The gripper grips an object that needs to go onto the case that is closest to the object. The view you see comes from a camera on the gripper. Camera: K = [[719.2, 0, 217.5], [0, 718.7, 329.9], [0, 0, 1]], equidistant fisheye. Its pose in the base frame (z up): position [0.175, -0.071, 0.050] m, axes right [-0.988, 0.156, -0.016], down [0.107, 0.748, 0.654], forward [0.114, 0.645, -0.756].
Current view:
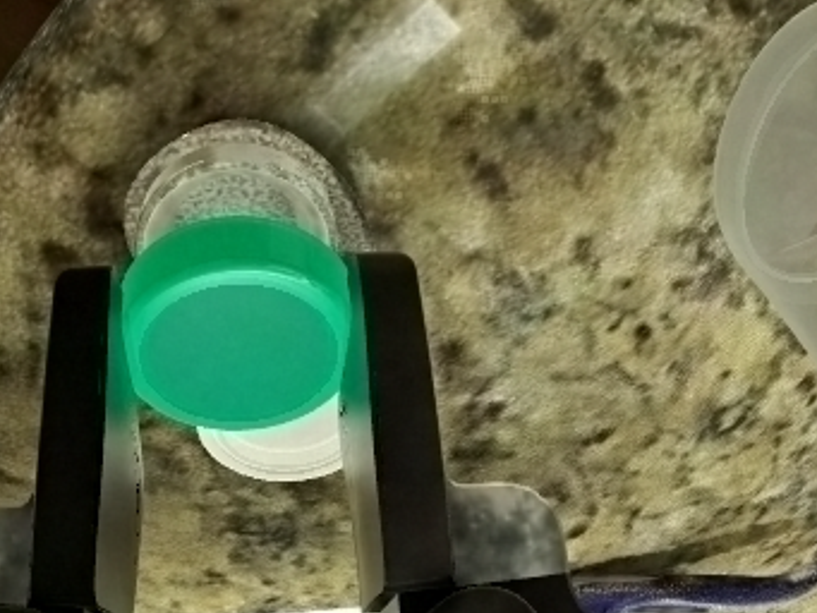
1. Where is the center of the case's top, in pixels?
(236, 251)
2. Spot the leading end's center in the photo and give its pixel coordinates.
(237, 311)
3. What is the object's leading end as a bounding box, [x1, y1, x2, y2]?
[118, 214, 356, 389]
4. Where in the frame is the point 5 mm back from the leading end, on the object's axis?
(238, 338)
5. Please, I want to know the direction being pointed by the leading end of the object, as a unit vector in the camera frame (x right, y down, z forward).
[0.00, -0.70, 0.71]
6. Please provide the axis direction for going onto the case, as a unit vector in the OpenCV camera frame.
[0.02, -0.65, 0.76]
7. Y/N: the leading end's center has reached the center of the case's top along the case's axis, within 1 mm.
no
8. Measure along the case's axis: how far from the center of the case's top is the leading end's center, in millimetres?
7.9 mm
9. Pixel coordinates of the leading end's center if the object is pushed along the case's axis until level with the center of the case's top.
(237, 276)
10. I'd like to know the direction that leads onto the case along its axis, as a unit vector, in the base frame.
[0.00, 0.00, -1.00]
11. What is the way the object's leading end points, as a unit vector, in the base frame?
[0.01, -0.06, -1.00]
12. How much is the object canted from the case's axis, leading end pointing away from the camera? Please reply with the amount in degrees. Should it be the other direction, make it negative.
-3.5
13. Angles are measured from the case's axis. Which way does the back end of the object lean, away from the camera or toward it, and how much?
Away from the camera, 3.5 degrees.
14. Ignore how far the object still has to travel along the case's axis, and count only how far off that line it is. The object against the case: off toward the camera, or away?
away
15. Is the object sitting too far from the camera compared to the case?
Yes
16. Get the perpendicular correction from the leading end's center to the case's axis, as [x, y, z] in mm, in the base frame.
[-0.5, -4.1, 0.0]
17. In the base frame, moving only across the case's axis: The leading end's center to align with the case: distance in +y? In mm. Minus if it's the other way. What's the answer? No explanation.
-4.1
